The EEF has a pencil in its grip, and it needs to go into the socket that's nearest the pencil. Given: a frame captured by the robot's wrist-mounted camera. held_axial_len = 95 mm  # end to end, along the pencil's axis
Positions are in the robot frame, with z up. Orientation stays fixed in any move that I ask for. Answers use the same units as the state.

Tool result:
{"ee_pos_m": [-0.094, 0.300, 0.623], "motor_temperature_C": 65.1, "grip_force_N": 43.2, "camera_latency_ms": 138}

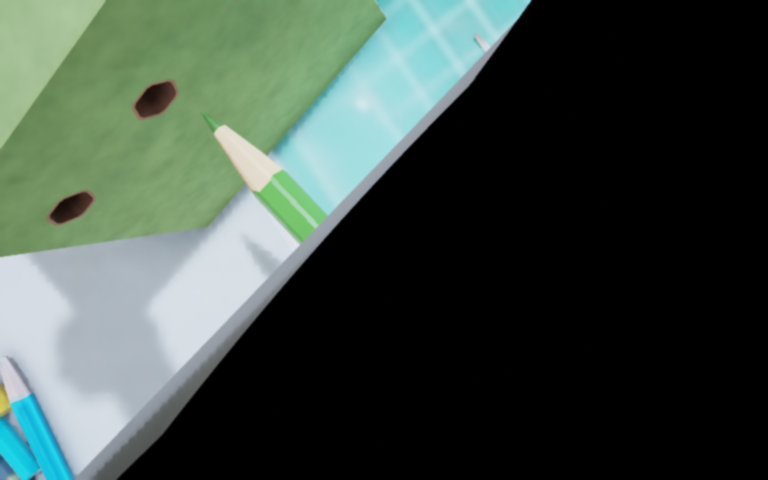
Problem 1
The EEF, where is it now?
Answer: [-0.094, 0.300, 0.623]
